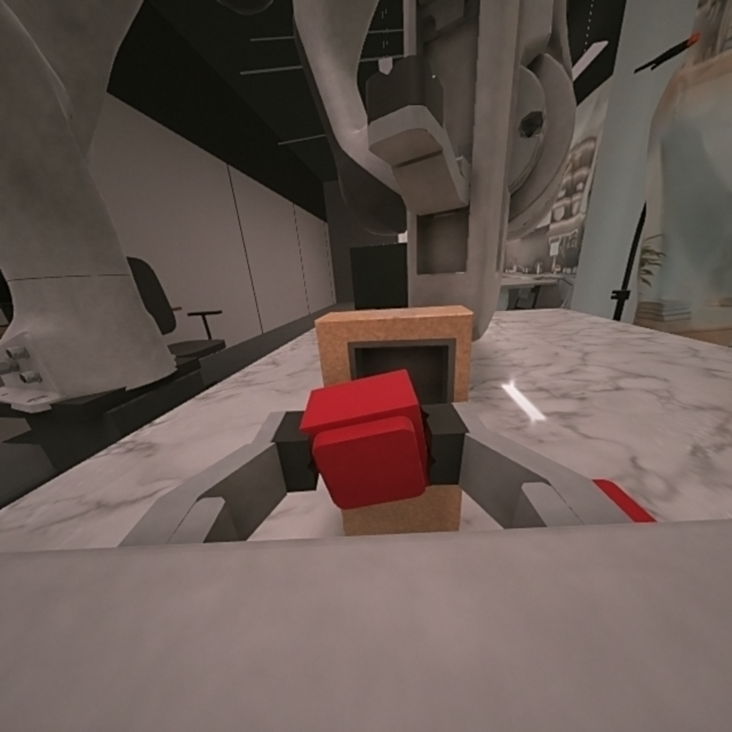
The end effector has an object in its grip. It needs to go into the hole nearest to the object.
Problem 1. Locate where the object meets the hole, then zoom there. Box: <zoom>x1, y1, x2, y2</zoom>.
<zoom>270, 270, 510, 510</zoom>
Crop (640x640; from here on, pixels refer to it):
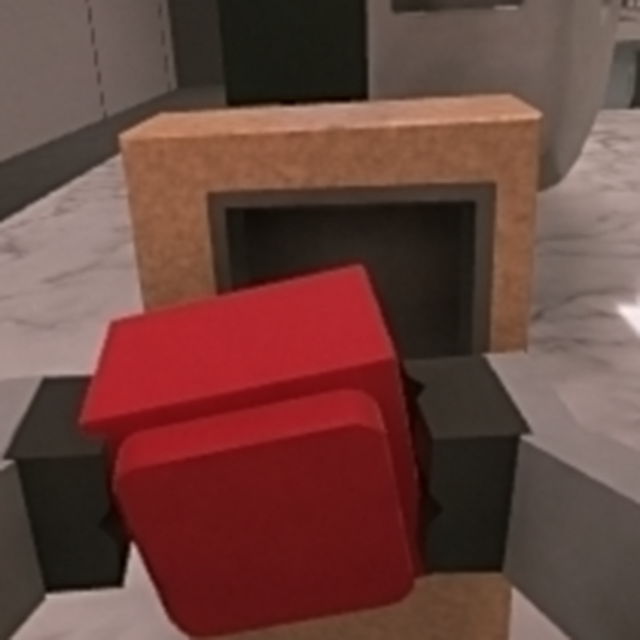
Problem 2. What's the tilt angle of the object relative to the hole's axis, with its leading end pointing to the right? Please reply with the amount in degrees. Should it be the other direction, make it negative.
-11
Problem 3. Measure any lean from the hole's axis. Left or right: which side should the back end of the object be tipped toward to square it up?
Left
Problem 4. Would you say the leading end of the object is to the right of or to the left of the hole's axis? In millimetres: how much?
left, 10 mm
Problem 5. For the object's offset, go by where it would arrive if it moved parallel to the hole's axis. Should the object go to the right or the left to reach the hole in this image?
The right
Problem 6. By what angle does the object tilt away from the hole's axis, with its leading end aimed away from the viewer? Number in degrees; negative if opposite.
-6
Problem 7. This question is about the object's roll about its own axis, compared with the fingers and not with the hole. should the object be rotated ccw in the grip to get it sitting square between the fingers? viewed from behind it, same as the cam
no
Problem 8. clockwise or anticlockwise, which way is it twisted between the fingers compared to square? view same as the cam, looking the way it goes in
anticlockwise
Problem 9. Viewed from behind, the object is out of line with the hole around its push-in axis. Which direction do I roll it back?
Clockwise
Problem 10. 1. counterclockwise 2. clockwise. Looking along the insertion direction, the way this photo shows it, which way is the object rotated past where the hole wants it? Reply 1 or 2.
1
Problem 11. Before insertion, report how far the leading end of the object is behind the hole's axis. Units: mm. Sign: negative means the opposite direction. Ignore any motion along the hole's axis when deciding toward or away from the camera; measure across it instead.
7
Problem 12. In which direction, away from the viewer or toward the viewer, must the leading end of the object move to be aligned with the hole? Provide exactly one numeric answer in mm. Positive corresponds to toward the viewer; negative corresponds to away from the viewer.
7
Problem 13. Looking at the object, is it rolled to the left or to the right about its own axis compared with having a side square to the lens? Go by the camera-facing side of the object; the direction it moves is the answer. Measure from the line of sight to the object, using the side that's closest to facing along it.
left
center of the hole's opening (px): (350, 318)
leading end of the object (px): (263, 393)
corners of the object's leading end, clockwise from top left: (108, 319), (362, 263), (399, 458), (180, 501)
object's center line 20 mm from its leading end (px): (270, 512)
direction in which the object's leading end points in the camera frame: [-0.03, -0.45, 0.89]
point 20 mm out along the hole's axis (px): (346, 389)
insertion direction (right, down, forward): [0.15, -0.34, 0.93]
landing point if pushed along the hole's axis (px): (275, 347)
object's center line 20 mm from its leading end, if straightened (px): (236, 493)
